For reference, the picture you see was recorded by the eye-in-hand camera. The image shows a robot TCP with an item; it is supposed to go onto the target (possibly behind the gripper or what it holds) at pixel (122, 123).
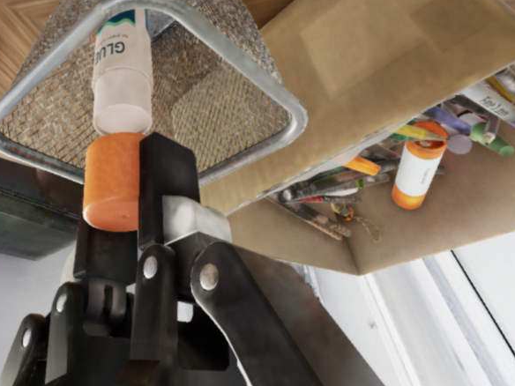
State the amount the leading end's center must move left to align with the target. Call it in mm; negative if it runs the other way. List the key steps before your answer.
Leading end at (124, 153), target at (122, 123)
Gap along the axis ≈ 15.7 mm
Pushed straight on, it lands at (124, 119)
Its miss has a component of 2.0 px right
Scale that way ≈ 2.49 px/mm
Offset = 2.0 / 2.49 = 0.8 mm
Answer: 0.8
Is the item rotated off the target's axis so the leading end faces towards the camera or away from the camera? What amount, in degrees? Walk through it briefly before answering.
If it were straight, the item would be seen about 57° from end-on
It's seen about 58° from end-on
Its rear end leans 58 - 57 = 1° away from the camera, so its leading end points towards the camera
Answer: Towards, 1 deg
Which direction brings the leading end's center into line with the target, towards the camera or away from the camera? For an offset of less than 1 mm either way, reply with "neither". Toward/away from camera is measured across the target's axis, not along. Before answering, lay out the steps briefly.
Leading end at (124, 153), target at (122, 123)
Gap along the axis ≈ 15.7 mm
Pushed straight on, it lands at (124, 119)
Its miss has a component of 3.4 px towards the camera
Scale that way ≈ 1.52 px/mm
Offset = 3.4 / 1.52 = 2.2 mm
Answer: Away
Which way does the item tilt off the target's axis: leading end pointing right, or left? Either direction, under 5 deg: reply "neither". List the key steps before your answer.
Leading end at (124, 153)
20 mm back along its center line: (124, 204)
If it were straight, that would be at (123, 203)
The difference has a component of 1.0 px right
At about 3.0 px/mm, that's 1.0 / 3.0 = 0.3 mm
Its rear end leans asin(0.3 / 20) = 1° that way, so its leading end points left
Answer: neither
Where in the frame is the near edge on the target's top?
(122, 104)
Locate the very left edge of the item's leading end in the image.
(86, 154)
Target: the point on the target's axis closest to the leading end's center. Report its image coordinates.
(122, 156)
